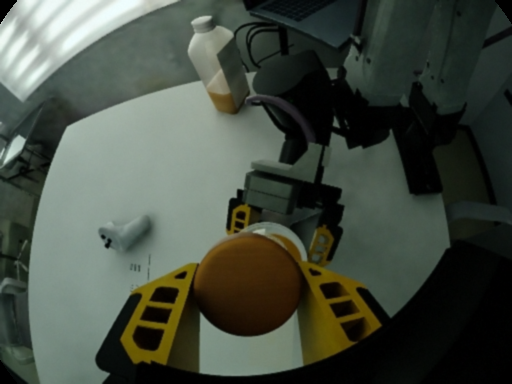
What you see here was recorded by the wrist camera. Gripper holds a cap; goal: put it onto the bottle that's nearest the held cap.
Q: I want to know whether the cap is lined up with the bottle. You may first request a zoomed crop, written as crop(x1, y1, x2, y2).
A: crop(180, 170, 340, 330)
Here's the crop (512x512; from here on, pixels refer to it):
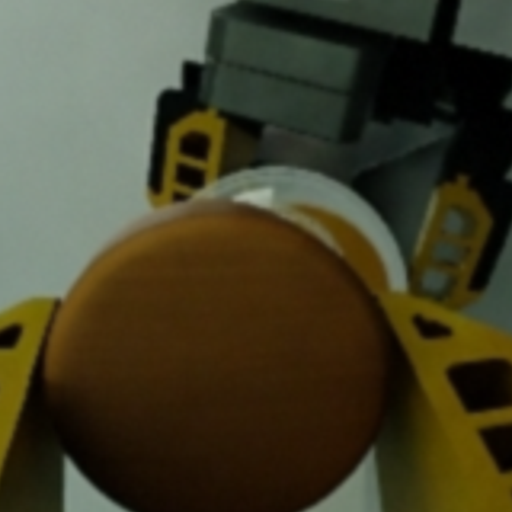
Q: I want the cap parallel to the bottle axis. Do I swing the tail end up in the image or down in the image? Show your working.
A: Leading end at [211, 337]
20 mm back along its center line: [218, 375]
If it were straight, that would be at [182, 340]
The difference has a component of 34.6 px down in the image
At about 6.71 px/mm, that's 34.6 / 6.71 = 5.2 mm
Its tail end leans asin(5.2 / 20) = 15° that way, so its leading end points up in the image
Final answer: Up
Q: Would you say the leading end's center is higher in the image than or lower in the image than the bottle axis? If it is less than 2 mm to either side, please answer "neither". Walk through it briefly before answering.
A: Leading end at [211, 337], bottle at [248, 291]
Gap along the axis ≈ 10.6 mm
Pushed straight on, it lands at [223, 335]
Its miss has a component of 44.3 px down in the image
Scale that way ≈ 5.21 px/mm
Offset = 44.3 / 5.21 = 8.5 mm
Final answer: Lower
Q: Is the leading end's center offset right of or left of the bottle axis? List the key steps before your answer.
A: Leading end at [211, 337], bottle at [248, 291]
Gap along the axis ≈ 10.6 mm
Pushed straight on, it lands at [223, 335]
Its miss has a component of 25.1 px left
Scale that way ≈ 5.24 px/mm
Offset = 25.1 / 5.24 = 4.8 mm
Final answer: Left
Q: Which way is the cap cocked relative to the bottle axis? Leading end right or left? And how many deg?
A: Left, 15°
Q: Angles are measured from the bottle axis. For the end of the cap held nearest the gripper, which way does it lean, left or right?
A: right
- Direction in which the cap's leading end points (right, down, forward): [-0.10, 0.10, 0.99]
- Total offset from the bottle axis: 9.8 mm
